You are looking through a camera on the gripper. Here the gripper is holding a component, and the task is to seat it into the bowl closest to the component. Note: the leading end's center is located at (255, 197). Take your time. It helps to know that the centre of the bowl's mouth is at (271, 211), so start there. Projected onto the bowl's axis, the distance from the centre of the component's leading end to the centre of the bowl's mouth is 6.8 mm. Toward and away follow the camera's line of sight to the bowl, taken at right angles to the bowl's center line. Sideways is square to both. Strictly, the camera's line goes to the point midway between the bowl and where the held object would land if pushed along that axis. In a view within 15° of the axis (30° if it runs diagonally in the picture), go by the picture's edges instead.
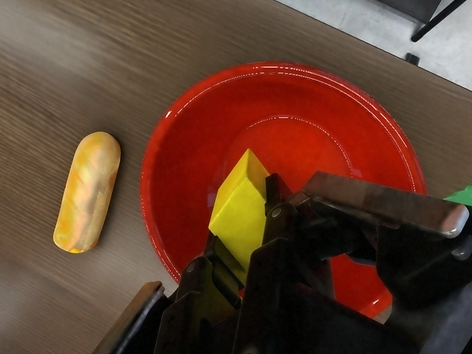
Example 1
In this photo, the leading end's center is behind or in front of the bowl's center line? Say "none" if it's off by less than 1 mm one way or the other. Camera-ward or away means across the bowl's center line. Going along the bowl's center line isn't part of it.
in front

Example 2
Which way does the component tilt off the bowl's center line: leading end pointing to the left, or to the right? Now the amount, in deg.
13° left

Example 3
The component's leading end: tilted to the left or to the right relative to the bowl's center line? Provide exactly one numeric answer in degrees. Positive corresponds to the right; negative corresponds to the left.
-13

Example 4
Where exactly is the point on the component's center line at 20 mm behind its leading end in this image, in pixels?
(255, 216)

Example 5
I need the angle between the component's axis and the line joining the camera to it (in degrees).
27

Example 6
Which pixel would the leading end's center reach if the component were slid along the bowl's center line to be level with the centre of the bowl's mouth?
(258, 192)

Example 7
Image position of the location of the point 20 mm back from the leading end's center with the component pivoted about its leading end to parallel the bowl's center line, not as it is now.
(245, 213)

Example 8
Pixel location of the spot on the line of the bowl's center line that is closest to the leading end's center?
(268, 216)
